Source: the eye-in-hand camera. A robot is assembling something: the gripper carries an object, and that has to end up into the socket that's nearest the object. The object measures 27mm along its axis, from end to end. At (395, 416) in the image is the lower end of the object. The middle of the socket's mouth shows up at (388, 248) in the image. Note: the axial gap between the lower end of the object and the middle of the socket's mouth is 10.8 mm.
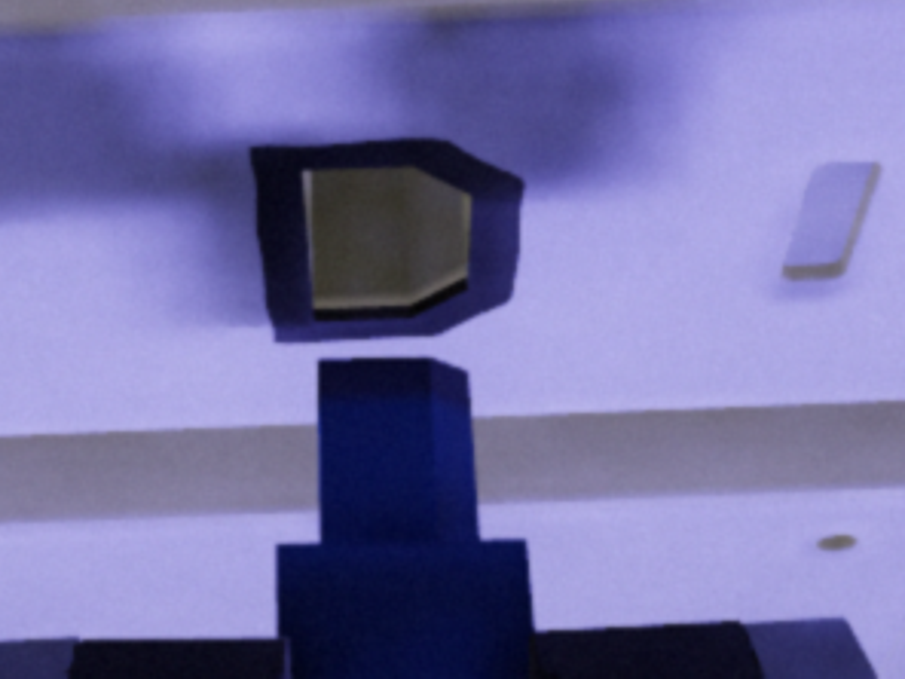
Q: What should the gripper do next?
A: Swing the object's rear end 2.9° to the near side, pivoting on its leading end. Then push it straight in.
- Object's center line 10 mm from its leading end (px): (402, 598)
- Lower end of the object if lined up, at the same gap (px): (396, 417)
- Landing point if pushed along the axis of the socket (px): (388, 246)
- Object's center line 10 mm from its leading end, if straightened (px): (403, 595)
